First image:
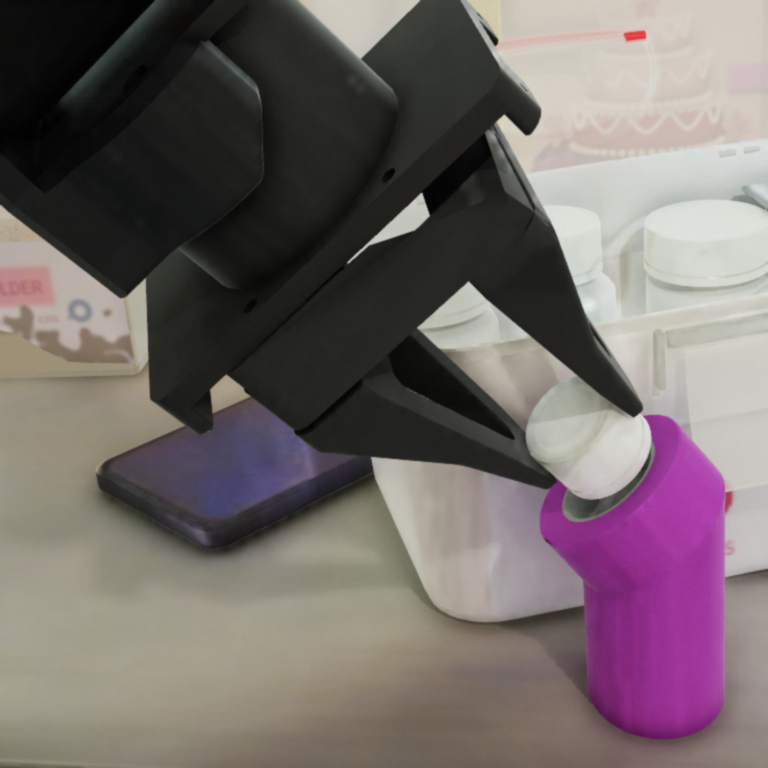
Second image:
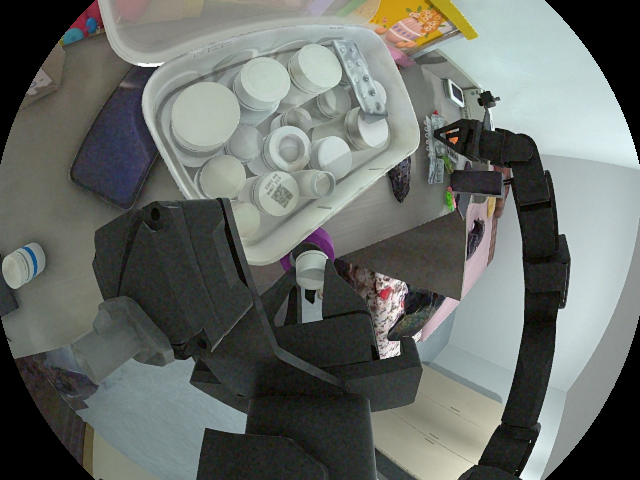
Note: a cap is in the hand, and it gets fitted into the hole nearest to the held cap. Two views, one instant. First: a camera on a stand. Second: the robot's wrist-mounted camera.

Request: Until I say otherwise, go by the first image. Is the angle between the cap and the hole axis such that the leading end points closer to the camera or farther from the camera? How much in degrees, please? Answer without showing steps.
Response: farther, 17°
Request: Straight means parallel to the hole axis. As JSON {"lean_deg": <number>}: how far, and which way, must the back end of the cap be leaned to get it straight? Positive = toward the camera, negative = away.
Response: {"lean_deg": -17}
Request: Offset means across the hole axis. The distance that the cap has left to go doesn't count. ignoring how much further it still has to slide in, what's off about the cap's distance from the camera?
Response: it's too close
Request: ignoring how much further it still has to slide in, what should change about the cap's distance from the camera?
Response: make it farther
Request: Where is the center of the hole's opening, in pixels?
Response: [607, 478]
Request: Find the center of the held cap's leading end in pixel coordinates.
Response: [606, 453]
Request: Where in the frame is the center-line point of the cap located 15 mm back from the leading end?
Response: [573, 424]
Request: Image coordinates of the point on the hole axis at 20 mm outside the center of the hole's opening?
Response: [559, 425]
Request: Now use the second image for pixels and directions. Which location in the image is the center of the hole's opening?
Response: [306, 258]
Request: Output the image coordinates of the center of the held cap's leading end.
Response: [312, 262]
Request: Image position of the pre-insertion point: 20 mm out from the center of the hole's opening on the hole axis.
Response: [305, 271]
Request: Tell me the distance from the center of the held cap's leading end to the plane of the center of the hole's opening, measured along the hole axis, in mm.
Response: 6.5 mm
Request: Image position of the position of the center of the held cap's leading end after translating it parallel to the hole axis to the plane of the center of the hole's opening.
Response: [312, 258]
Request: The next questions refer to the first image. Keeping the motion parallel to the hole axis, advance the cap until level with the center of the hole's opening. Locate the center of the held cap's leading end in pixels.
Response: [622, 470]
